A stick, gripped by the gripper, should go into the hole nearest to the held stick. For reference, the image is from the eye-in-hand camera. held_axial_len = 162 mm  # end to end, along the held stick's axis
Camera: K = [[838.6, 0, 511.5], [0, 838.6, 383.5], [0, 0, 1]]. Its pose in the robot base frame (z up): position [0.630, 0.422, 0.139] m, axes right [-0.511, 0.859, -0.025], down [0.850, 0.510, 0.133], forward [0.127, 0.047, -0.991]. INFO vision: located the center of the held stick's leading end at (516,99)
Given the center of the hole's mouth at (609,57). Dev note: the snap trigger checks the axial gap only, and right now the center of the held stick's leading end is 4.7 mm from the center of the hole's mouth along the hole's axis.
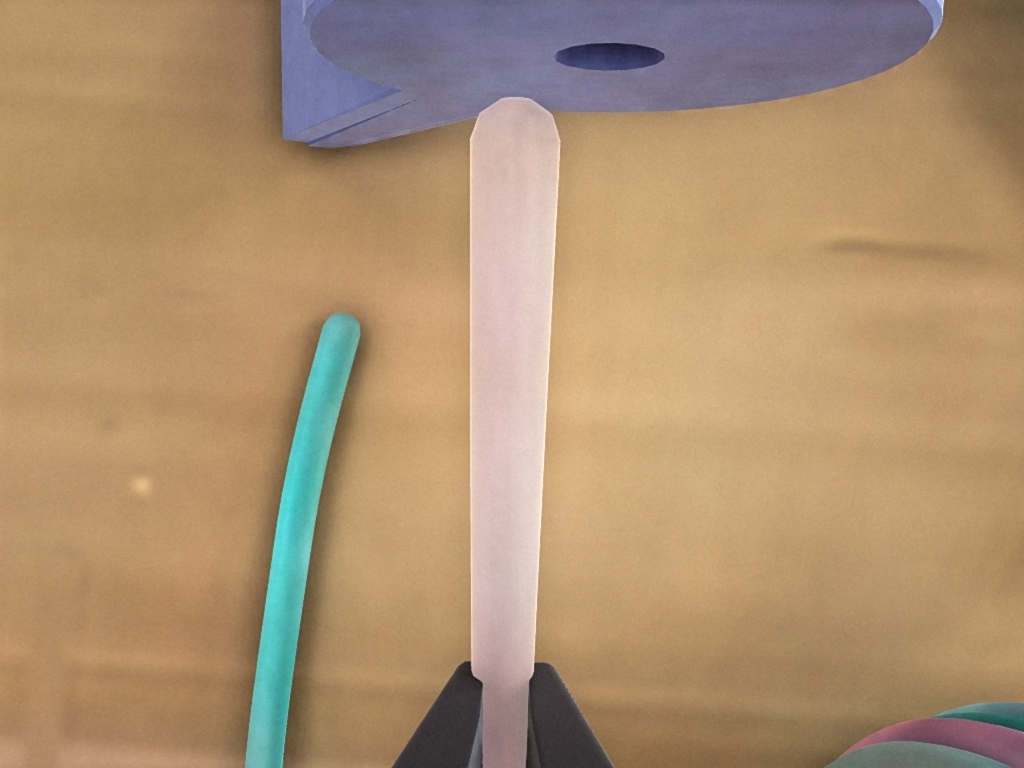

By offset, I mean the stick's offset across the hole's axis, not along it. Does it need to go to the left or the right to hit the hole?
right
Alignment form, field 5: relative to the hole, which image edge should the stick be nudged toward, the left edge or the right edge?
Right edge
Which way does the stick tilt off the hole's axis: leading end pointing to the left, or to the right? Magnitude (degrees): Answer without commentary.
right, 1°
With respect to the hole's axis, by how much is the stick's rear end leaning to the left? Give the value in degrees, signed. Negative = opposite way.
1
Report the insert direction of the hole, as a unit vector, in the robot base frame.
[-0.87, -0.49, 0.00]
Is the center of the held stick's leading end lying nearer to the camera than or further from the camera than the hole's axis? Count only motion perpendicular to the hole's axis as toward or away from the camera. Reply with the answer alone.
nearer
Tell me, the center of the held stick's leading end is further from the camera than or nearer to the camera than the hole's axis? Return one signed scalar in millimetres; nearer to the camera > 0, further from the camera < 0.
5.2
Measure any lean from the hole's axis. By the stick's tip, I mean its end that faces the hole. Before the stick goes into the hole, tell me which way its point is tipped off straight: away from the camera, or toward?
Toward
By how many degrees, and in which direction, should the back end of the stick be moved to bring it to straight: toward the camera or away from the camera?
22°, toward the camera
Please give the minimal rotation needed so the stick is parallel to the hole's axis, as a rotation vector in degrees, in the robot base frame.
[11, -19, 0]
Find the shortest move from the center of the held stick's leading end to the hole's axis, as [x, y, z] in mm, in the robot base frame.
[-4.0, 7.0, -4.9]
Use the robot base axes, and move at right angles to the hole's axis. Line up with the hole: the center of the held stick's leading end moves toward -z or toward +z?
-z
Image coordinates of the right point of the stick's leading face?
(554,100)
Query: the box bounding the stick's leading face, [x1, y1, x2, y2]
[477, 92, 554, 107]
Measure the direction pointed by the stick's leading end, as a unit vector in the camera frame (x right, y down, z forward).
[0.02, -0.87, -0.50]
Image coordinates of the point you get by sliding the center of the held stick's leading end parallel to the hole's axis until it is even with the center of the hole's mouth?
(517,41)
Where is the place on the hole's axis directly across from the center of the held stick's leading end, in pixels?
(607,112)
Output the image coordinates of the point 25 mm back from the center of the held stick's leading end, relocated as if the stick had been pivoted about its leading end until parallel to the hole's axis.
(509,395)
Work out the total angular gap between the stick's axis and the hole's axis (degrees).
22°
